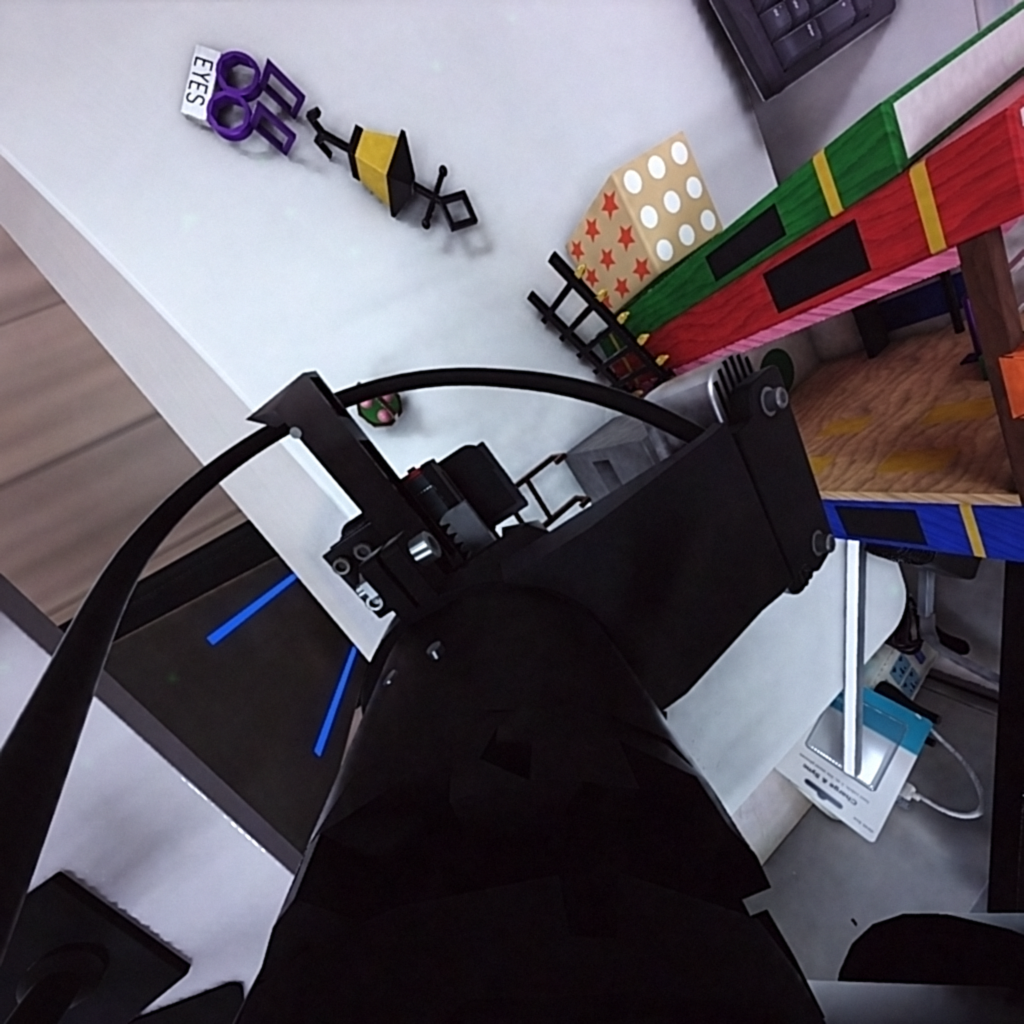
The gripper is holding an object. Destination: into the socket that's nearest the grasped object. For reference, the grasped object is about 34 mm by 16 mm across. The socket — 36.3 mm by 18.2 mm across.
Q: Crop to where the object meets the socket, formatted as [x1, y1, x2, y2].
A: [450, 370, 690, 610]
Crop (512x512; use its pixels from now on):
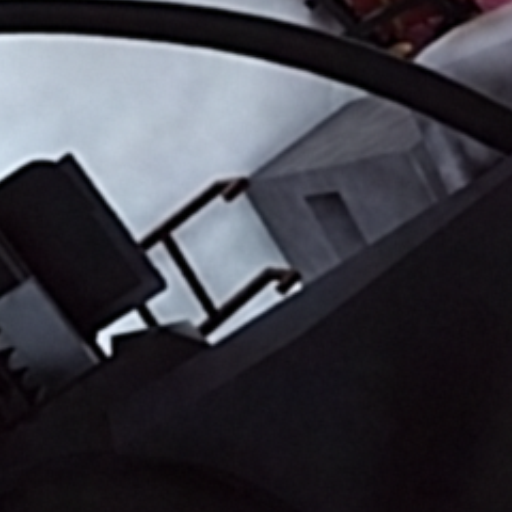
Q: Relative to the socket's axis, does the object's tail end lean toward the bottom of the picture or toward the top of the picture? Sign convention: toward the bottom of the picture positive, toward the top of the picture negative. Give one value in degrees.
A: 2
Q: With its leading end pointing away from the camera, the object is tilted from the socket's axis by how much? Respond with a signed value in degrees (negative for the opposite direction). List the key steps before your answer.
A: If it were straight, the object would be seen about 67° from end-on
It's seen about 63° from end-on
Its tail end leans 67 - 63 = 4° nearer to the camera, so its leading end points further from the camera
Final answer: 4
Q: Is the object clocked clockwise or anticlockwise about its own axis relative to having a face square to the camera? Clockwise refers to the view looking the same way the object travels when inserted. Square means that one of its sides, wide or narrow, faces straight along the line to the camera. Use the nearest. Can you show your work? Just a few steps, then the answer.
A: Across its leading end, its midline runs from (230, 177) to (286, 276)
Square to the camera, that would run from (221, 182) to (298, 274)
So it's rolled about 21° clockwise
Final answer: Clockwise
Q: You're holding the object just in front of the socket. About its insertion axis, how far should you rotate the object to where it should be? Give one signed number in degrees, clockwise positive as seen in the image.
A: -5°
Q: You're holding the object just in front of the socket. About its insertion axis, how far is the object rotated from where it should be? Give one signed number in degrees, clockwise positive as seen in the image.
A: +5°
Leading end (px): (259, 228)
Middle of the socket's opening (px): (350, 246)
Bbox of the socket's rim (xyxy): [302, 191, 399, 298]
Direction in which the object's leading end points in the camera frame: [0.75, -0.61, 0.26]
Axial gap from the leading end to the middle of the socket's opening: 19.6 mm
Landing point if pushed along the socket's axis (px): (310, 189)
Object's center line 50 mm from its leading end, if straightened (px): (120, 334)
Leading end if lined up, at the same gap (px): (300, 285)
